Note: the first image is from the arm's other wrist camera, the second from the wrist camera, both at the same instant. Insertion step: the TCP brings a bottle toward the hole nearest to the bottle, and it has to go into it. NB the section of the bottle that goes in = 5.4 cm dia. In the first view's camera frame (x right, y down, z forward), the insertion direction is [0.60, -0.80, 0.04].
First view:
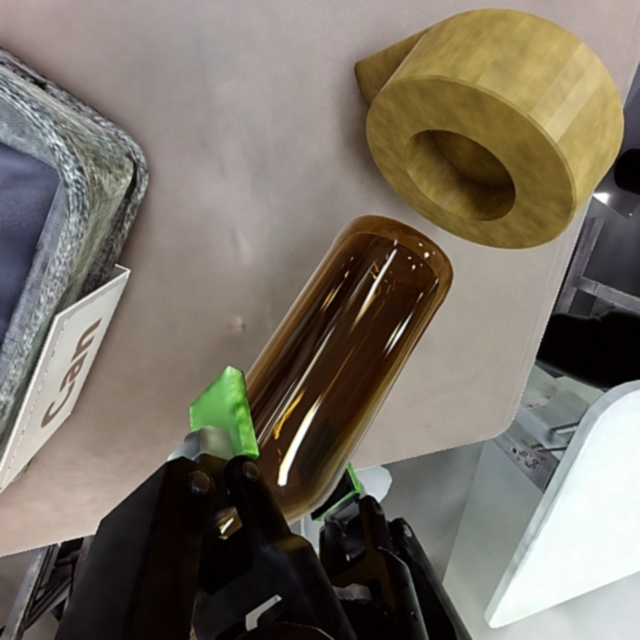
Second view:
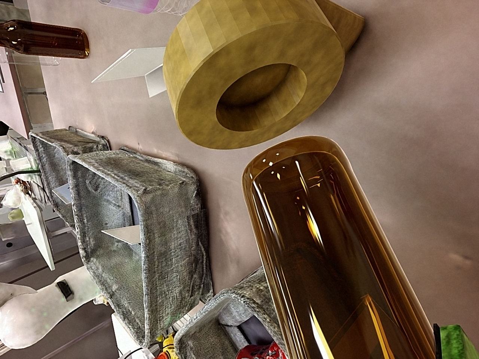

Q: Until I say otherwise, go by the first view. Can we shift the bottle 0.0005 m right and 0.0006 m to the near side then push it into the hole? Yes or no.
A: No. That move goes the wrong way. Tilt the bottle's back end 4° left and 5° to the far side, pivoting on its leading end. Shift the bottle 0.0005 m right and 0.0006 m to the far side. Then slide it straight in.
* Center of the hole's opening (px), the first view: [455, 179]
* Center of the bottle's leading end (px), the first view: [402, 248]
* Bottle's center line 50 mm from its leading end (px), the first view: [342, 344]
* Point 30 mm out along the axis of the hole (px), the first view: [415, 232]
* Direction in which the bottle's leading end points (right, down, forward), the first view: [0.54, -0.83, 0.13]
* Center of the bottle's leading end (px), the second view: [287, 162]
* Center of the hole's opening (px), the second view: [261, 102]
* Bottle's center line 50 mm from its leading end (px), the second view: [324, 259]
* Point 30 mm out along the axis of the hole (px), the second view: [281, 146]
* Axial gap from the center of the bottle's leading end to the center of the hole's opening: 0.0397 m
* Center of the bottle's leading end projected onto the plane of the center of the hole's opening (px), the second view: [260, 103]
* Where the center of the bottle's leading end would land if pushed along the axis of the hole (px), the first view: [454, 178]
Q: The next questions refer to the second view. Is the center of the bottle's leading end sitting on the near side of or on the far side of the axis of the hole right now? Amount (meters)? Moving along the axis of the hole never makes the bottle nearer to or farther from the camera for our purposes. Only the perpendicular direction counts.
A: Far side, 0.0003 m
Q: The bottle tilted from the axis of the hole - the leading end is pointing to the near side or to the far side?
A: Far side
